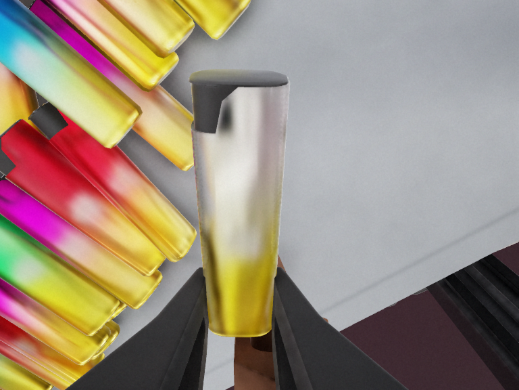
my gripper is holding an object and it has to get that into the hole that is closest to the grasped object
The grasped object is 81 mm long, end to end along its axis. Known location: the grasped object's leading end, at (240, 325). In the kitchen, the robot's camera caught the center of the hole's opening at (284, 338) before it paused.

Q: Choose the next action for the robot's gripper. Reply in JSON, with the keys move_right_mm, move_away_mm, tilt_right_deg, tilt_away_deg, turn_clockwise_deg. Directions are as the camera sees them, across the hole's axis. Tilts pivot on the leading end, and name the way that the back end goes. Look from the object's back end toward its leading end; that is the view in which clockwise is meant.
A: {"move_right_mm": 14.5, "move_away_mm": 0.7, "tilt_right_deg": -1, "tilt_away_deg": 12, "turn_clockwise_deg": 0}
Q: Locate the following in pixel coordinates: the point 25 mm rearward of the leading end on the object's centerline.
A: (240, 270)
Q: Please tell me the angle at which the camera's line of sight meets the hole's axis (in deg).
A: 48
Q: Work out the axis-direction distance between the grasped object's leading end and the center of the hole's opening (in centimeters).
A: 0.55
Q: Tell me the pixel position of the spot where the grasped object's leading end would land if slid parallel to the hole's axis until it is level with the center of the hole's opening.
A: (240, 338)
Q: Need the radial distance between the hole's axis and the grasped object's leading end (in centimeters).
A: 1.45
